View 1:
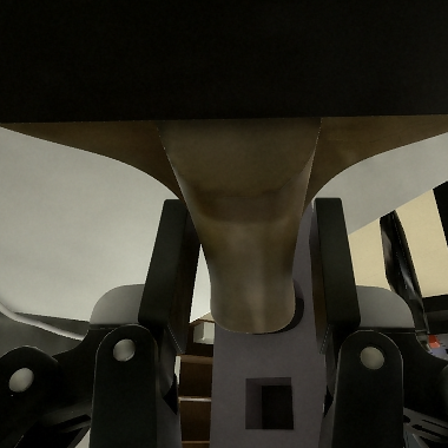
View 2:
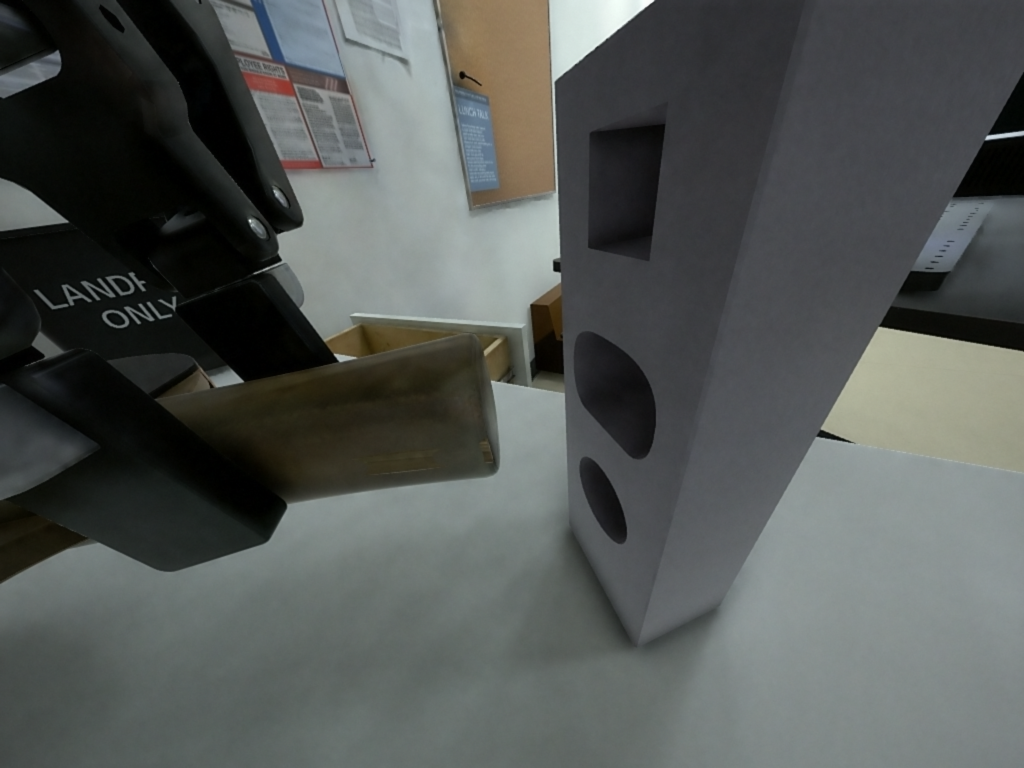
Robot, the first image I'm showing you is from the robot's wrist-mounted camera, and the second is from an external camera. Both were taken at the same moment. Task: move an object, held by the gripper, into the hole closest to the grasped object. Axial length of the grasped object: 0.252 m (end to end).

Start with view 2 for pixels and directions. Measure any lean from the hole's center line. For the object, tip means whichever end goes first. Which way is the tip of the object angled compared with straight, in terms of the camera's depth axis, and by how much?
Toward the camera, 11.5°

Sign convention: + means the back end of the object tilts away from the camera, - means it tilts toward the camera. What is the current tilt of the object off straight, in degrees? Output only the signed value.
+11.5

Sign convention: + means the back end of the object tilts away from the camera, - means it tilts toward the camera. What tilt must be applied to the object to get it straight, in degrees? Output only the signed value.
-11.5

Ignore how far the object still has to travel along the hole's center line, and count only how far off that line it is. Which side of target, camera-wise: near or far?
Near.

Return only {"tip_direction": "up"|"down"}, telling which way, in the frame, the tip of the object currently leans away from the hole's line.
{"tip_direction": "down"}

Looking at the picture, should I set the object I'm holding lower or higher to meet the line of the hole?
lower
